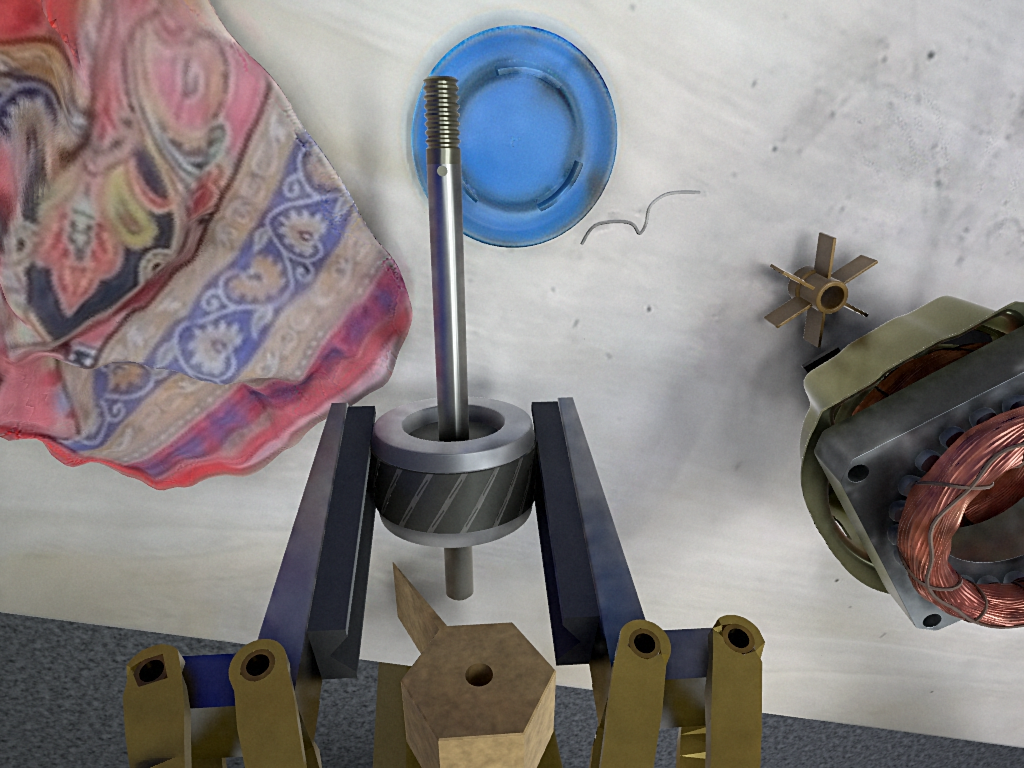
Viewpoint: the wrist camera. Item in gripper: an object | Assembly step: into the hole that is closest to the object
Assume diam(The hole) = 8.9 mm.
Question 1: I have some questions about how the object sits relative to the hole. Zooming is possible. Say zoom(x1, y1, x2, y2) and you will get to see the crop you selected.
zoom(360, 460, 640, 740)
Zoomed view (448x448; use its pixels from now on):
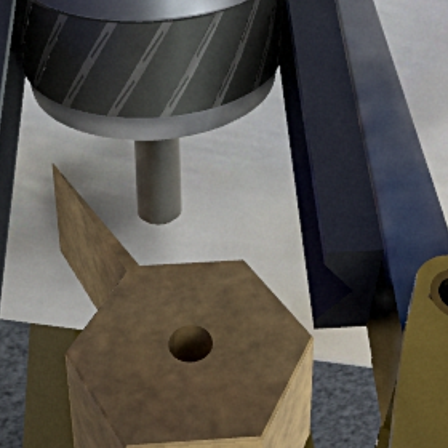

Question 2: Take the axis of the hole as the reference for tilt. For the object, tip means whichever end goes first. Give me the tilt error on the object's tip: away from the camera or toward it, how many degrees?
Toward the camera, 8°

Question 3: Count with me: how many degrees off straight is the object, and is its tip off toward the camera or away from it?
8 degrees, toward the camera.

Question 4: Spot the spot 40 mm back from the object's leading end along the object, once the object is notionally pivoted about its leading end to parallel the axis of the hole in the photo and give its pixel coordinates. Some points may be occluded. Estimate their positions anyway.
[152, 31]

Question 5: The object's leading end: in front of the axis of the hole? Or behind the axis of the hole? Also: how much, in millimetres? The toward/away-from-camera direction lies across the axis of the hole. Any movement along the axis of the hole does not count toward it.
In front, 0.3 mm

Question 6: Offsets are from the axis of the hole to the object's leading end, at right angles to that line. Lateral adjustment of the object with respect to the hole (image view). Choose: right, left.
Right

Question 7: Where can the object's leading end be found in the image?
[159, 213]

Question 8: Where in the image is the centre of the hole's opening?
[190, 343]

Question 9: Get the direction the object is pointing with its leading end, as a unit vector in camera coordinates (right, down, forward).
[0.01, 0.95, 0.30]

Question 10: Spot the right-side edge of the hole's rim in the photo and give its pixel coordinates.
[212, 342]

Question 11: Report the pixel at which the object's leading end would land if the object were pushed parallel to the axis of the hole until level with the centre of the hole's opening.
[165, 346]

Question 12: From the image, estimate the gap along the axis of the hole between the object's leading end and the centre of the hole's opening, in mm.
34.7 mm

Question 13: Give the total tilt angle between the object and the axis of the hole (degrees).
8°
